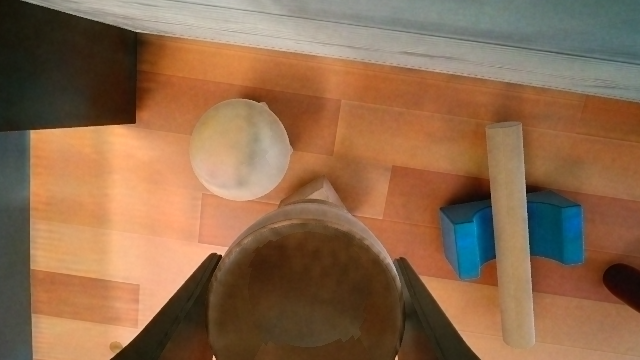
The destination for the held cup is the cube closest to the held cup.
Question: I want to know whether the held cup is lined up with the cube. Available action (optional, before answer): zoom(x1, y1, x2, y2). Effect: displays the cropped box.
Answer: zoom(150, 80, 430, 360)
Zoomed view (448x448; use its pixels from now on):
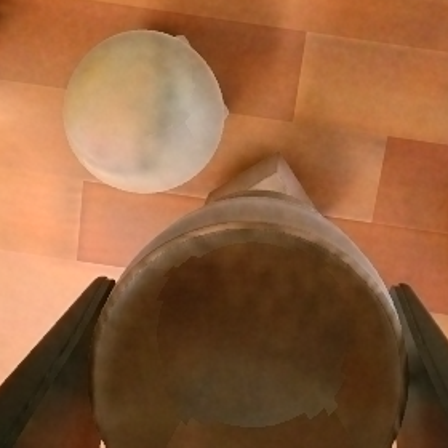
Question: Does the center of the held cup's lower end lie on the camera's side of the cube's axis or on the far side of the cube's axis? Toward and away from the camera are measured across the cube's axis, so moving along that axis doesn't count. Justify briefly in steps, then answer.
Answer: Leading end at (257, 276), cube at (262, 237)
Gap along the axis ≈ 41.9 mm
Pushed straight on, it lands at (265, 220)
Its miss has a component of 17.3 px towards the camera
Scale that way ≈ 3.22 px/mm
Offset = 17.3 / 3.22 = 5.4 mm
So: Camera's side
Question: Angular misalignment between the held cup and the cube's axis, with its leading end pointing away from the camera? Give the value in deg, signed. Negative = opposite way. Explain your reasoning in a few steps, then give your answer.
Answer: If it were straight, the held cup would be seen about 23° from end-on
It's seen about 15° from end-on
Its rear end leans 23 - 15 = 8° towards the camera, so its leading end points away from the camera
So: 8
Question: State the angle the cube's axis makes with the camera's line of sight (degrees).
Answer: 20
